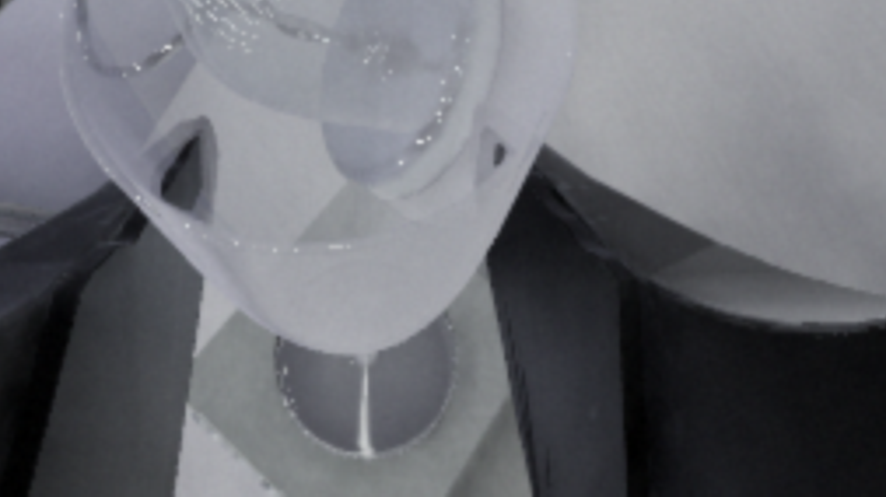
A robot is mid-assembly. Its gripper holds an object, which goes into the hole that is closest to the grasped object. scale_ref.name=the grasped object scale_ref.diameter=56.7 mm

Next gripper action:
Swing the object's tail end 4° right and 4° toward the top of the picture, pivoting on its leading end. Shift the object 3.7 mm toward the top of the picture. Then push it straight in.
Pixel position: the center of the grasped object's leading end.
(366, 357)
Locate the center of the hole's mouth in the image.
(365, 349)
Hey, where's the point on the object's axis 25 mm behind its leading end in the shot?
(364, 341)
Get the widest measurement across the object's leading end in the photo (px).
194
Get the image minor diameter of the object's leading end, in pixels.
178
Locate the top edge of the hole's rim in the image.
(366, 259)
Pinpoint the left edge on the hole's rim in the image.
(274, 348)
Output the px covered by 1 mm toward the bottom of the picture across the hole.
3.3
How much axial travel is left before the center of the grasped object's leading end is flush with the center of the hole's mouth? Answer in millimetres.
Unclear when looking along the axis: roughly 0 to 19 mm. A look from the side would help.
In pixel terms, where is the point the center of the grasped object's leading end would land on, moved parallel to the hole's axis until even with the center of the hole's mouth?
(366, 361)
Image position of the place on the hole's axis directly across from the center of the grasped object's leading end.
(366, 344)
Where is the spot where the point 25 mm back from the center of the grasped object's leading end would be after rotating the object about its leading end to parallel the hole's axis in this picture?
(371, 335)
